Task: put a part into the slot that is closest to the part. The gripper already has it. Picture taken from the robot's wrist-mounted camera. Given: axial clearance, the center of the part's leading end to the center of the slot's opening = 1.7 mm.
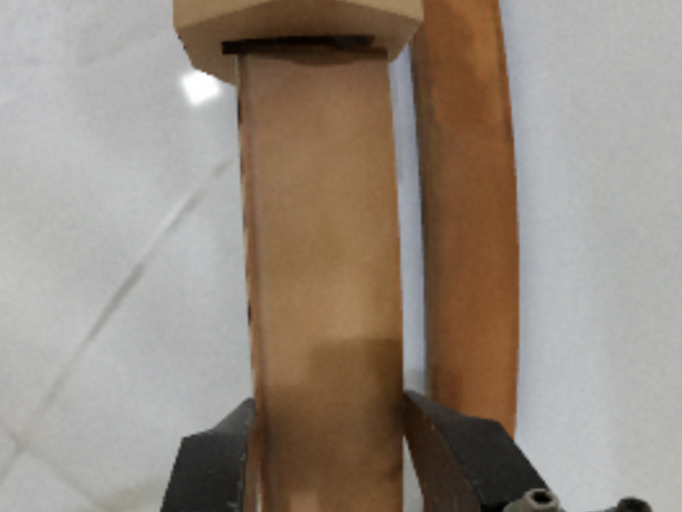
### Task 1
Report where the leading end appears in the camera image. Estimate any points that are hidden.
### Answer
(310, 49)
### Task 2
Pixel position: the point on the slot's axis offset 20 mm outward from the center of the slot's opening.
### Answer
(303, 124)
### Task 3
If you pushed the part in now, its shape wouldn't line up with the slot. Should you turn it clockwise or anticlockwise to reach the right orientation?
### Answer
Turn it anticlockwise.
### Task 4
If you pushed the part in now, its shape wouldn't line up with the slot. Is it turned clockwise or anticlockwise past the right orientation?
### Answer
It's turned clockwise past it.
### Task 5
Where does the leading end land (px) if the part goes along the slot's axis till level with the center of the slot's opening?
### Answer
(310, 42)
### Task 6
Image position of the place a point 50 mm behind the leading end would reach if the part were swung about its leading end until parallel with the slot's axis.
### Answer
(324, 261)
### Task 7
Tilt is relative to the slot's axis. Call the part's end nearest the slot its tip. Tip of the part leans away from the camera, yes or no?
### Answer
Yes
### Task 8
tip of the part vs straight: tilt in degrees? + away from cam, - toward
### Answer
+3°
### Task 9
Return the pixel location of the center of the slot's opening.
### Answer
(297, 43)
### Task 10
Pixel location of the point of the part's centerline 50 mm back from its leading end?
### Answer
(323, 261)
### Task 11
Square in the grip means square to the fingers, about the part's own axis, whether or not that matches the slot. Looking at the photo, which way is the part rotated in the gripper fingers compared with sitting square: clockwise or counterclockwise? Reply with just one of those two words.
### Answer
clockwise
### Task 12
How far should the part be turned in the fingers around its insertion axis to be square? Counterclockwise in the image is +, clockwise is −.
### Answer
9°
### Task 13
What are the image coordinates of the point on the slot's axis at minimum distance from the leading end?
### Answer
(298, 49)
